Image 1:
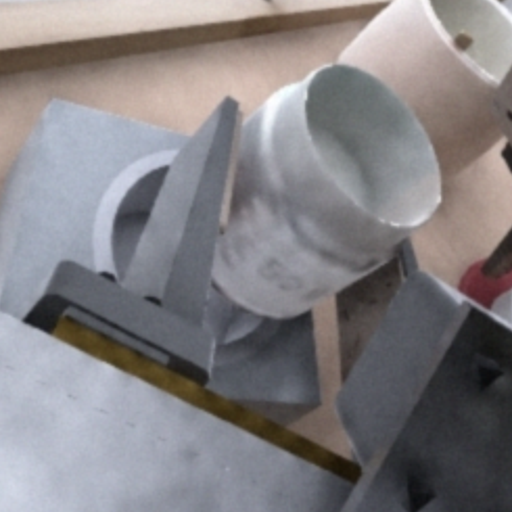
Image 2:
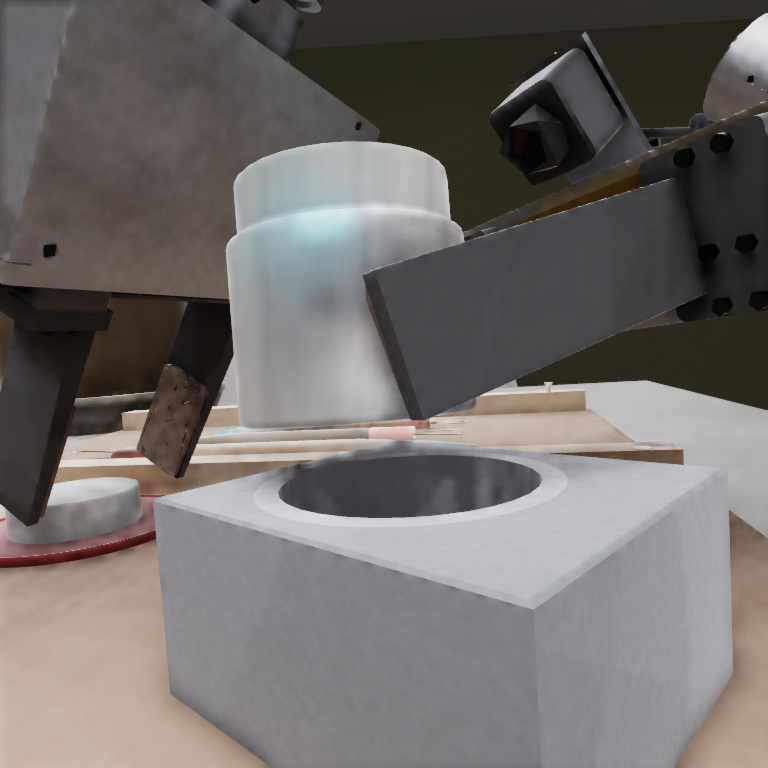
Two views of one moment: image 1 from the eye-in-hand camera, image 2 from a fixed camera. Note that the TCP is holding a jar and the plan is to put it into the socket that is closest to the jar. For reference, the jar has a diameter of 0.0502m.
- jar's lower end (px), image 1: (260, 227)
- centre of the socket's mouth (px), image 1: (202, 245)
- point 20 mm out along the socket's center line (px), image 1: (236, 210)
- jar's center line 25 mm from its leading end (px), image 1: (313, 187)
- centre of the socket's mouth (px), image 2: (408, 480)
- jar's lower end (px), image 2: (359, 417)
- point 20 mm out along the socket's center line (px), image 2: (402, 382)
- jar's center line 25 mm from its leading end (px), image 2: (350, 301)
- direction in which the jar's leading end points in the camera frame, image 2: [0.08, 1.00, -0.01]
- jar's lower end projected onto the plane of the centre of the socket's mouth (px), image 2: (363, 475)
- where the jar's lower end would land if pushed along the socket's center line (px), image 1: (238, 247)
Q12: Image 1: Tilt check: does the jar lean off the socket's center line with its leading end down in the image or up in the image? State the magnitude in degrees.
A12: 4 degrees up
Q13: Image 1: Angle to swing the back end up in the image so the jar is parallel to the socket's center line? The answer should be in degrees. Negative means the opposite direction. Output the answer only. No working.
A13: +4
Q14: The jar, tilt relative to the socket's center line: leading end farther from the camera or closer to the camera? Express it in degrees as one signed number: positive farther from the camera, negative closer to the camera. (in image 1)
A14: -1
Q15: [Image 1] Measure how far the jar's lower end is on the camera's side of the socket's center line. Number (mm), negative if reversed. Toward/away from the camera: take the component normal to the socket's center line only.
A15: -9.0
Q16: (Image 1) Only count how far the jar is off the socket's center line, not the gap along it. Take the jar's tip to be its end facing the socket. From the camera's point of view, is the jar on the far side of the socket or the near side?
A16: The far side
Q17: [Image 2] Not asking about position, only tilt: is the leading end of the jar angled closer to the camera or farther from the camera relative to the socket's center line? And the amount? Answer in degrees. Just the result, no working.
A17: 4 degrees closer
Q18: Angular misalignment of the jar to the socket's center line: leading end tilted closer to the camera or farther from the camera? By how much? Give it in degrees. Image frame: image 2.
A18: 4 degrees closer
